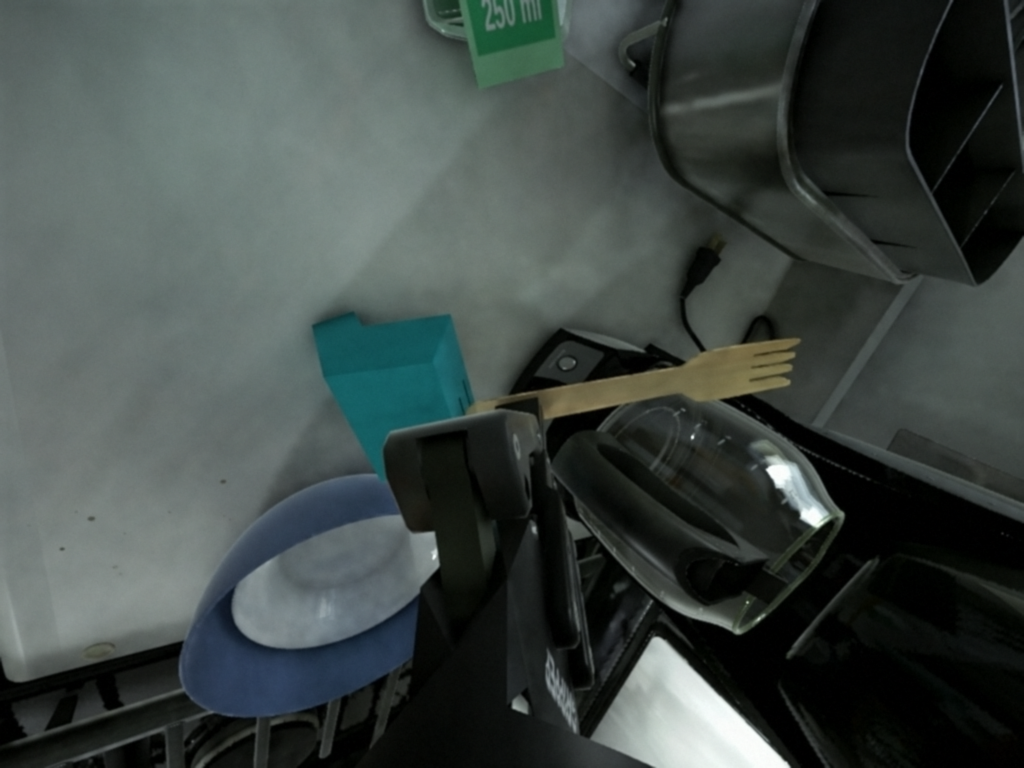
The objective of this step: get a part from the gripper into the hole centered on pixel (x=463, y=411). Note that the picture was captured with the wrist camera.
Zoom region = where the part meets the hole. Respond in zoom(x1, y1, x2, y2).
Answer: zoom(420, 320, 590, 490)
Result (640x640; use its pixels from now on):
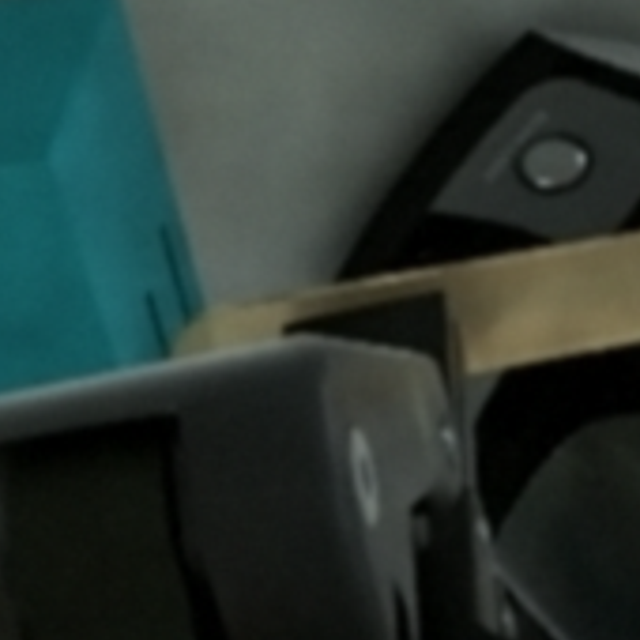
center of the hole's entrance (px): (163, 344)
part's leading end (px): (170, 373)
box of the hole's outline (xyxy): [146, 287, 178, 398]
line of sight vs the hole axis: 76 deg
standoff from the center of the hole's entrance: 1.9 mm
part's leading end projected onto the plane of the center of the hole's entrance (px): (156, 375)
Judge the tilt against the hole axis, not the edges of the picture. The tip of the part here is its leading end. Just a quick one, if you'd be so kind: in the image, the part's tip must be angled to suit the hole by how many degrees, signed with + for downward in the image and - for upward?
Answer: -3°
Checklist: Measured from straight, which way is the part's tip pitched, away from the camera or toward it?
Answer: The tip is pitched 3° toward the camera.
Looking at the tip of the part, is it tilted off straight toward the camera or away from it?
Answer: Toward
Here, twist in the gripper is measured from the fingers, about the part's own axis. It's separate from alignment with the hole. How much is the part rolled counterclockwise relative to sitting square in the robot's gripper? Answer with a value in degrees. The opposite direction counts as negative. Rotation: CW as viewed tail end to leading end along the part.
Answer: -2
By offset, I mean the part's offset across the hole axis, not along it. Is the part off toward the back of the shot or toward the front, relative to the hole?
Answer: Toward the front
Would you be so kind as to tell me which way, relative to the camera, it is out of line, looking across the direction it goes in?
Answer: Toward the camera
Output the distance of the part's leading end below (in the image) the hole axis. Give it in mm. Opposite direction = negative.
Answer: 4.1
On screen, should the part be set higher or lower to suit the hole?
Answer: higher
